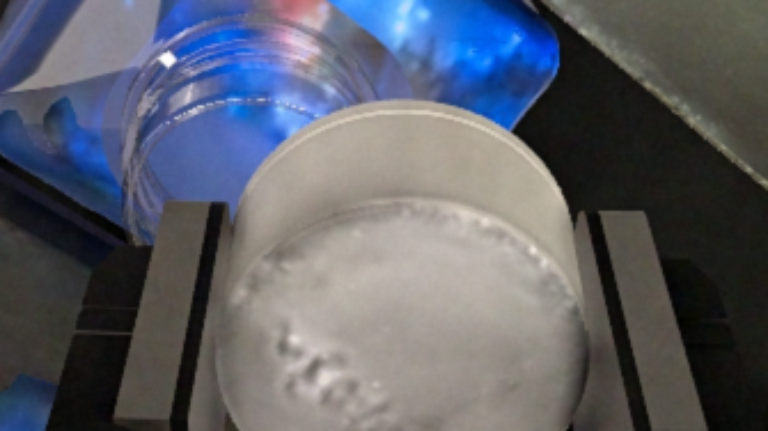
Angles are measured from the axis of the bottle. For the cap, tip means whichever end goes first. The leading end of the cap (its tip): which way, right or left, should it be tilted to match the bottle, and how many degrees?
Left, 6°
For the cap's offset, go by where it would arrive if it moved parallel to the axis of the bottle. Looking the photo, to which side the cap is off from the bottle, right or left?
Right
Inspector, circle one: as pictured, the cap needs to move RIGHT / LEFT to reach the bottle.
Left
